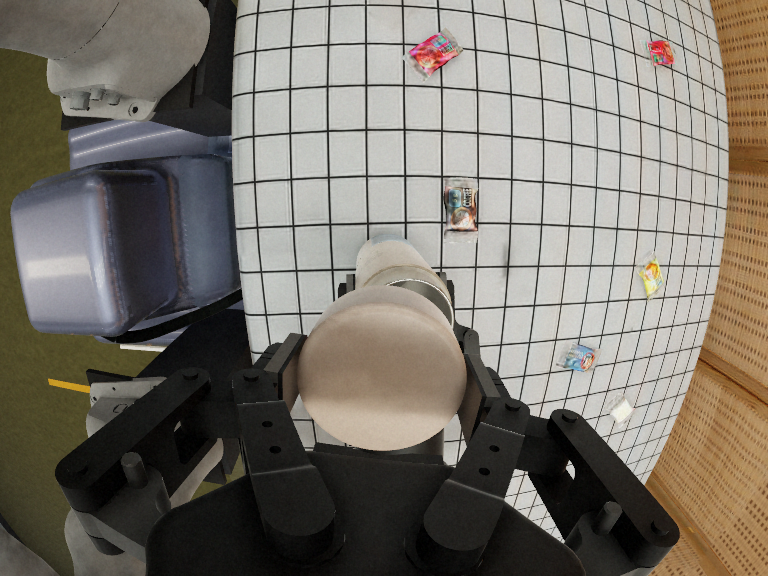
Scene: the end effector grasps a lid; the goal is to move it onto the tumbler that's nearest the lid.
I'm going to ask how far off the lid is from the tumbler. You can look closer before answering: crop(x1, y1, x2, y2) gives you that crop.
crop(250, 190, 540, 480)
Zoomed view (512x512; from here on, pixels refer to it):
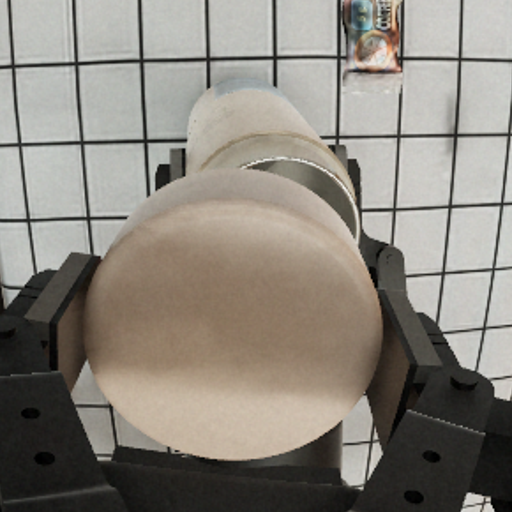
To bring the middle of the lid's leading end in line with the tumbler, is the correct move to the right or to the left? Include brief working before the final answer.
Leading end at (234, 294), tumbler at (278, 237)
Gap along the axis ≈ 55.8 mm
Pushed straight on, it lands at (224, 216)
Its miss has a component of 48.0 px to the left
Scale that way ≈ 3.04 px/mm
Offset = 48.0 / 3.04 = 15.8 mm
Answer: Right
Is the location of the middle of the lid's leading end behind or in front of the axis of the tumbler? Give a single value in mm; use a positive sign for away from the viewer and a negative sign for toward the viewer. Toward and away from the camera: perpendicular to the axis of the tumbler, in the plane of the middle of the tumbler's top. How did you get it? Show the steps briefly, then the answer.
Leading end at (234, 294), tumbler at (278, 237)
Gap along the axis ≈ 55.8 mm
Pushed straight on, it lands at (224, 216)
Its miss has a component of 33.4 px toward the viewer
Scale that way ≈ 2.83 px/mm
Offset = 33.4 / 2.83 = 11.8 mm
Answer: -11.8
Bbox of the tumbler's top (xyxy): [193, 154, 361, 312]
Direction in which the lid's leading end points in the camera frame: [0.03, -0.25, 0.97]
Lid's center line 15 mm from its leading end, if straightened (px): (238, 325)
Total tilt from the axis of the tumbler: 5 degrees
